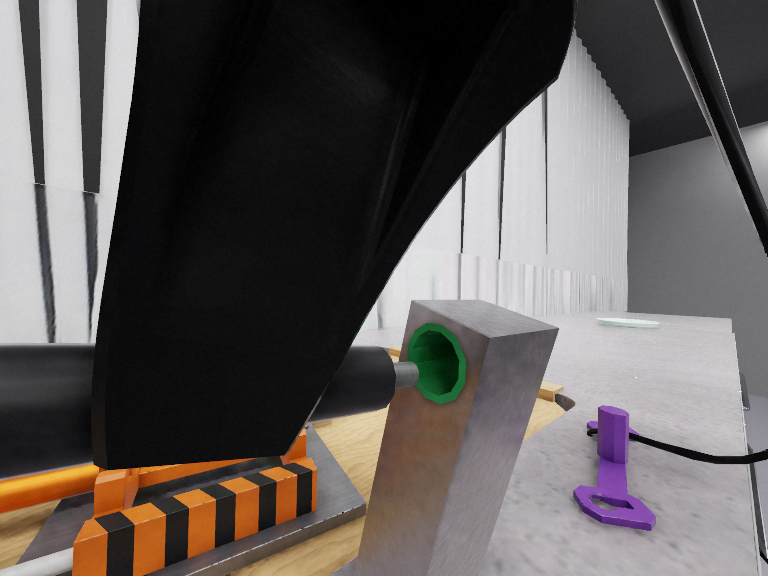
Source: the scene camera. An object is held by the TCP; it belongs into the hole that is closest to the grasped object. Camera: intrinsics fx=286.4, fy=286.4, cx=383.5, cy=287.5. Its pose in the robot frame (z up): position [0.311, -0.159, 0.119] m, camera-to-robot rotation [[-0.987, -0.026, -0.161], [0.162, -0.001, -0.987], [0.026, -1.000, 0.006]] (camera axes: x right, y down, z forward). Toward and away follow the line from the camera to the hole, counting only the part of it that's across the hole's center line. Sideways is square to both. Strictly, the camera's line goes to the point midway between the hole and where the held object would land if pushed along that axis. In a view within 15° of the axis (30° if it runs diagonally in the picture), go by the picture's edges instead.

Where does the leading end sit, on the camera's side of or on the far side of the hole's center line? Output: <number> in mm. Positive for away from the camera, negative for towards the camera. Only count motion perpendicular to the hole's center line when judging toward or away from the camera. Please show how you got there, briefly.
Leading end at (411, 373), hole at (433, 362)
Gap along the axis ≈ 8.0 mm
Pushed straight in, it lands at (432, 369)
Its miss has a component of 2.1 px away from the camera
Scale that way ≈ 2.64 px/mm
Offset = 2.1 / 2.64 = 0.8 mm
Answer: 0.8
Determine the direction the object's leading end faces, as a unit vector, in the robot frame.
[-0.86, -0.51, -0.11]
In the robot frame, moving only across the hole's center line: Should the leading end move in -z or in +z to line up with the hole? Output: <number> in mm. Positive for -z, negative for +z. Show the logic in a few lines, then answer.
Move down in the image ≈ -1.7 mm, along [-0.16, 0.31, -0.94]
Move away from the camera ≈ -0.8 mm, along [0.43, -0.83, -0.35]
z: -1.7 × -0.94 + -0.8 × -0.35 = 1.9 mm
Answer: -1.9
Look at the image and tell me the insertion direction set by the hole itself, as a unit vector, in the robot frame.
[-0.89, -0.46, 0.00]
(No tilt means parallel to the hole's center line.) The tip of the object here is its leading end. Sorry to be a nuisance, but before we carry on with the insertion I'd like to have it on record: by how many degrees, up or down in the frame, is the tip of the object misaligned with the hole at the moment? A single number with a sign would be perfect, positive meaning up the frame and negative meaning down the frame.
-5°
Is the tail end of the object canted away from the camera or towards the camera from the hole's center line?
towards
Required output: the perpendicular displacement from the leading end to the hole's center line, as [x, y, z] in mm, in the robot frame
[-0.1, 0.1, 1.9]
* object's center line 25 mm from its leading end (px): (323, 381)
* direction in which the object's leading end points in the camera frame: [0.76, 0.13, 0.64]
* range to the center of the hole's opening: 8.1 cm
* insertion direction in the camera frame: [0.80, 0.02, 0.60]
